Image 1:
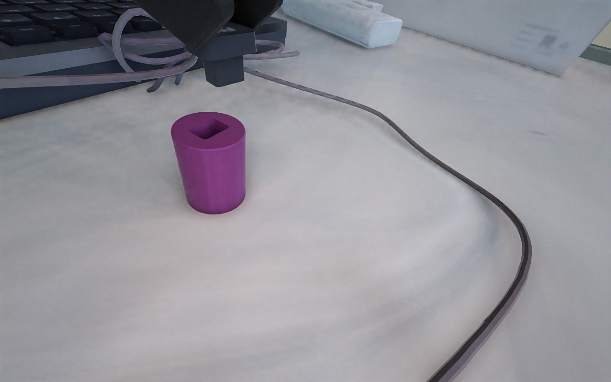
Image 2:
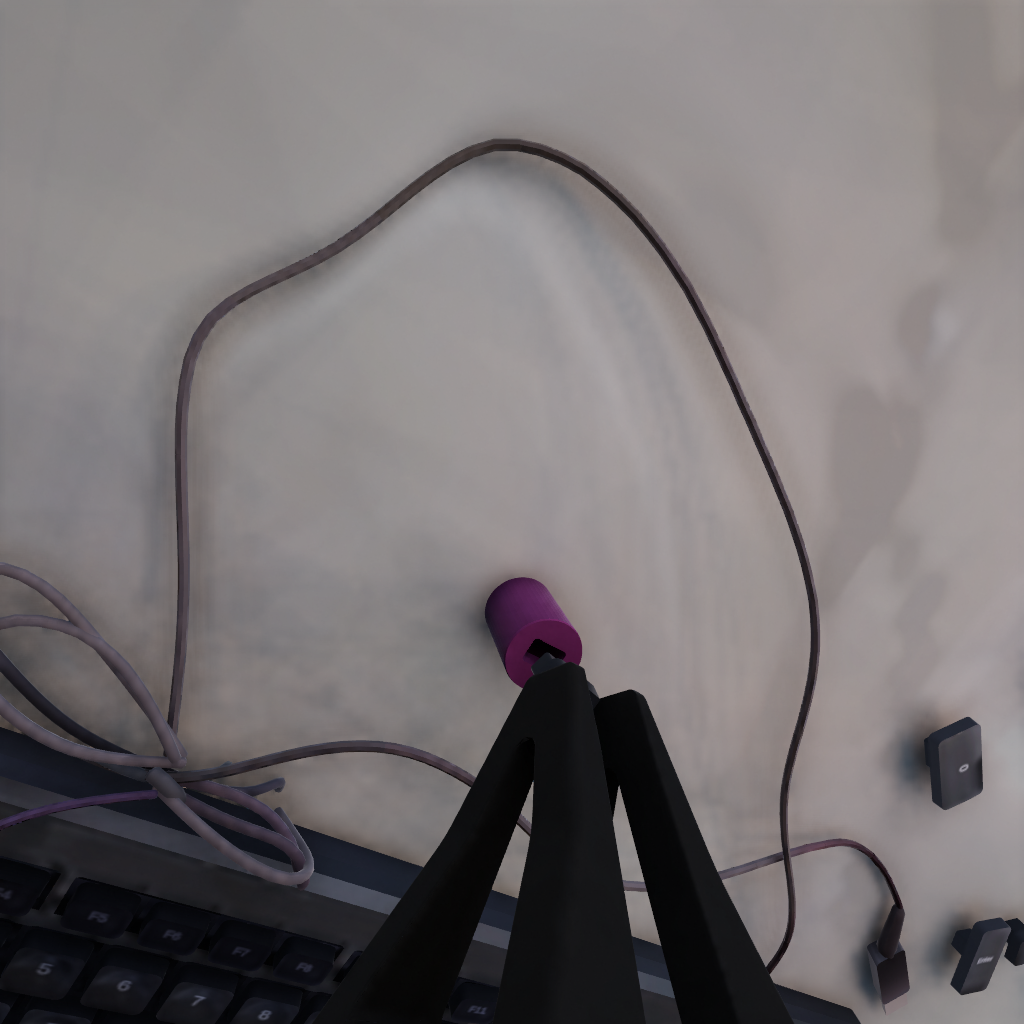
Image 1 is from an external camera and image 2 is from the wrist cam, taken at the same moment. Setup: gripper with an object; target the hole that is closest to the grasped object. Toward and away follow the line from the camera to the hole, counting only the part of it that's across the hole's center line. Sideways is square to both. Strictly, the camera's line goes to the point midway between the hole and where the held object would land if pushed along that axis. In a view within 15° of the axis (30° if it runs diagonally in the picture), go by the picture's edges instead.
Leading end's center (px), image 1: (225, 80)
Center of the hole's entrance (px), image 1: (209, 128)
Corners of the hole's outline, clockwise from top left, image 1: (187, 130), (213, 118), (230, 126), (205, 140)
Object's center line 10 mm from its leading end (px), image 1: (220, 36)
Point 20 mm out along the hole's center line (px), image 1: (200, 53)
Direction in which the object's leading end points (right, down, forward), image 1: [-0.11, 0.70, 0.71]
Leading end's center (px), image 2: (550, 669)
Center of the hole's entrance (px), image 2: (544, 656)
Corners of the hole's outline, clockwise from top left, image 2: (535, 637), (567, 653), (552, 674), (521, 659)
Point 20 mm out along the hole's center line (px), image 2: (569, 703)
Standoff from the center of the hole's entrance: 13.5 mm
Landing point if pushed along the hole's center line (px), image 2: (534, 640)
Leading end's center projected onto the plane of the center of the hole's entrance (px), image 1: (228, 126)
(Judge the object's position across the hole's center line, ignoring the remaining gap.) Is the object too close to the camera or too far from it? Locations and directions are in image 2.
Too close
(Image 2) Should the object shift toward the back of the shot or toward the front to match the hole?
Toward the back
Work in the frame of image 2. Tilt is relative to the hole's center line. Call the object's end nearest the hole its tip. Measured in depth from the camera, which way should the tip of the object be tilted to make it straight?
Away from the camera
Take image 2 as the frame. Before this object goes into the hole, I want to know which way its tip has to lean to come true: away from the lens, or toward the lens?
Away from the lens
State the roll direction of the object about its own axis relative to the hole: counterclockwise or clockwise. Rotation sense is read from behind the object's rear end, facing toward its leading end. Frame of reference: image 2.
Clockwise
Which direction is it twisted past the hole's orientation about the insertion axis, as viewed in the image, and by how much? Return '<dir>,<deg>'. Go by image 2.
clockwise,12
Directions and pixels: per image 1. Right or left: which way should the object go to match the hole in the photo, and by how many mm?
Left, 5.3 mm
